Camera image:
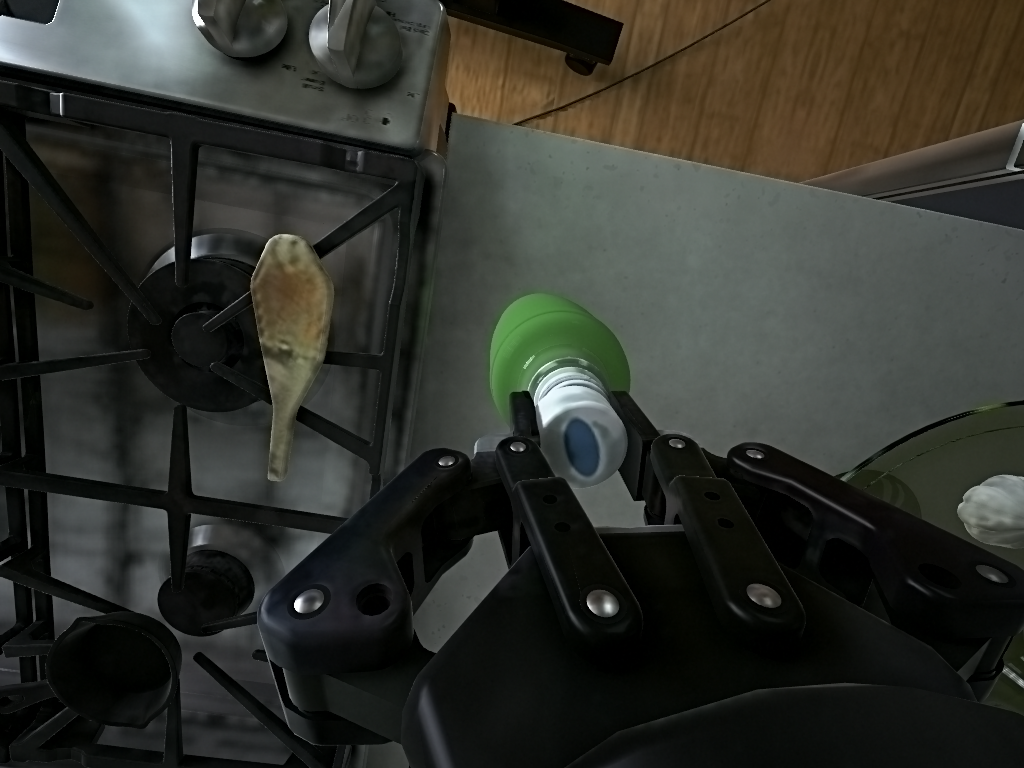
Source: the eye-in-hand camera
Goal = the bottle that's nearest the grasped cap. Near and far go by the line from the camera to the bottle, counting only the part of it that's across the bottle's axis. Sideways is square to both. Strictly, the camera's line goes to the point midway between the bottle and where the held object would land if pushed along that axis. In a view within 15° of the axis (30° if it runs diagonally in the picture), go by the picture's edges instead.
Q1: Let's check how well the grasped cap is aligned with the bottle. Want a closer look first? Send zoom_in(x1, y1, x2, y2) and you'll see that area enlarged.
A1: zoom_in(480, 340, 630, 490)
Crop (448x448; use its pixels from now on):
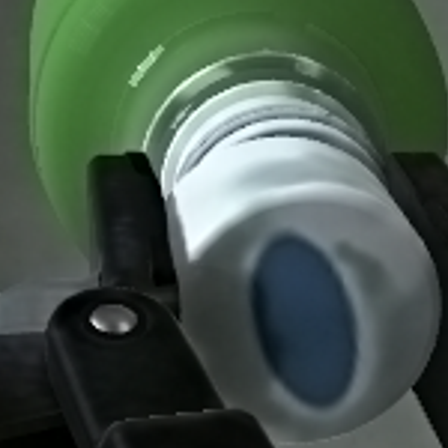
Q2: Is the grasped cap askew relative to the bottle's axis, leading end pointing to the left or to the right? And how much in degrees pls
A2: Left, 1 deg
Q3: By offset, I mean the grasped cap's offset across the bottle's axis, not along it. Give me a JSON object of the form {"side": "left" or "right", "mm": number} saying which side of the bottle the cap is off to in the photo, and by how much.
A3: {"side": "left", "mm": 3.1}
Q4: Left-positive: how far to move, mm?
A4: -3.1 mm
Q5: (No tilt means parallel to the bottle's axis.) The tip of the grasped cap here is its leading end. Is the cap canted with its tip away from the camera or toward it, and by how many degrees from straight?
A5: Tip toward the camera, 4°
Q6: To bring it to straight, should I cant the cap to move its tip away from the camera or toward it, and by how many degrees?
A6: Tip away from the camera, 4°
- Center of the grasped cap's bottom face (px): [274, 260]
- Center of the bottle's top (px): [290, 230]
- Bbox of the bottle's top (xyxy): [182, 126, 397, 331]
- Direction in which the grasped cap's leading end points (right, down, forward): [-0.07, -0.30, 0.95]
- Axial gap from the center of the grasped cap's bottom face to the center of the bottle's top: 6.7 mm
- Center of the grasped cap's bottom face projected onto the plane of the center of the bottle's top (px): [266, 242]
